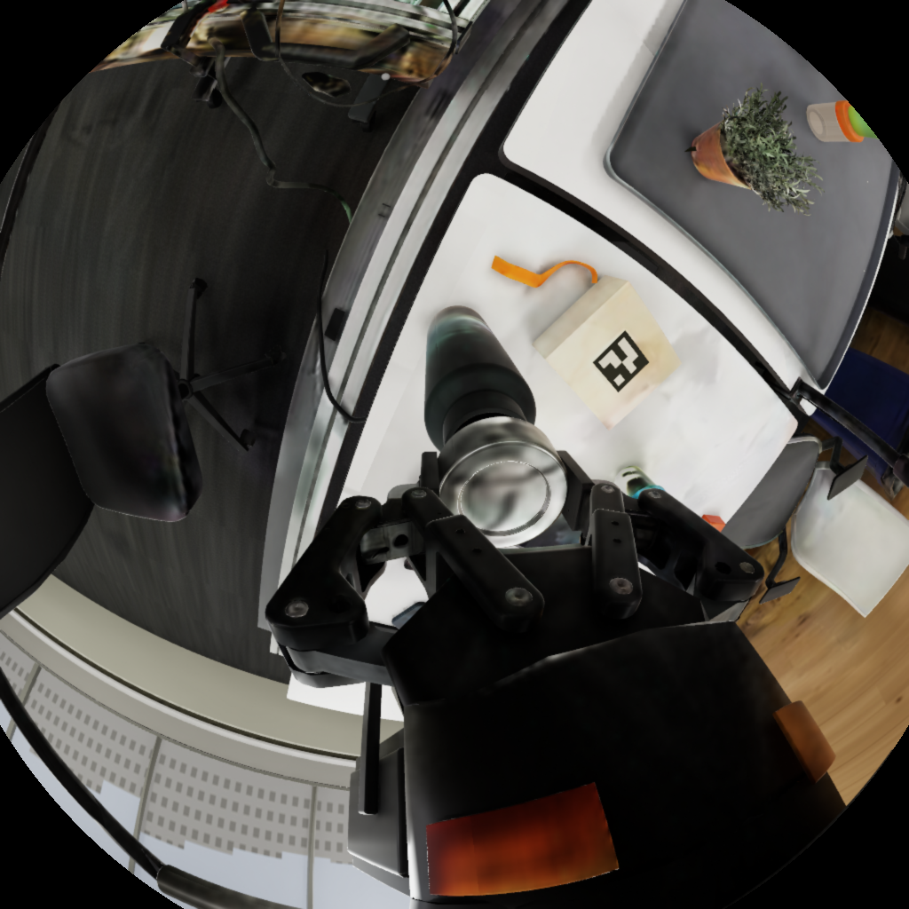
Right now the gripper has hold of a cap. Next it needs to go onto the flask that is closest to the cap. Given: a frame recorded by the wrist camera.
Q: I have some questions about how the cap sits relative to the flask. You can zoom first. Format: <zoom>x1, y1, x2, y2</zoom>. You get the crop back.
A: <zoom>370, 330, 600, 560</zoom>
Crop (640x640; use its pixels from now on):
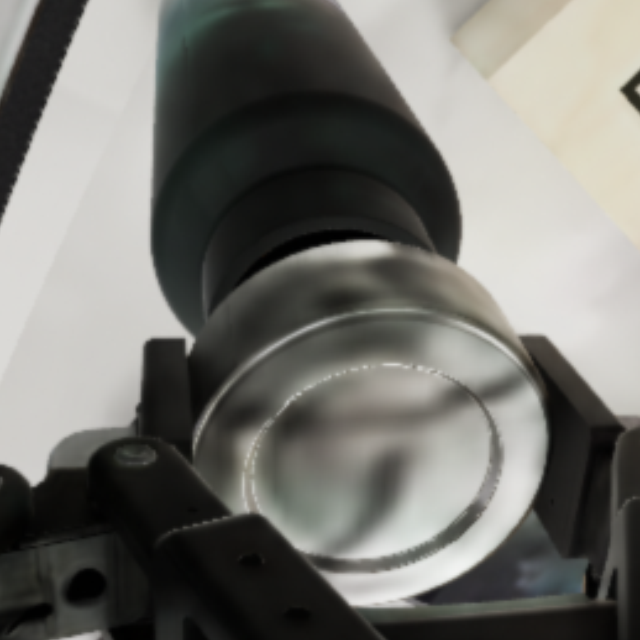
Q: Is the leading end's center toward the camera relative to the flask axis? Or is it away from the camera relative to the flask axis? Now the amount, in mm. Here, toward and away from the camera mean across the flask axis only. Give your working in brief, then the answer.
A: Leading end at (351, 395), flask at (333, 330)
Gap along the axis ≈ 28.7 mm
Pushed straight on, it lands at (327, 308)
Its miss has a component of 23.2 px toward the camera
Scale that way ≈ 4.48 px/mm
Offset = 23.2 / 4.48 = 5.2 mm
Final answer: toward, 5.2 mm
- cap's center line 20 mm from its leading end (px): (373, 469)
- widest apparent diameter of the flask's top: 253 px
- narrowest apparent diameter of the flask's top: 214 px
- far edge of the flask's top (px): (359, 428)
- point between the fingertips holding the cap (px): (343, 377)
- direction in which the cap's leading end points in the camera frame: [-0.07, -0.51, 0.86]
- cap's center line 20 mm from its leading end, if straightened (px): (372, 472)
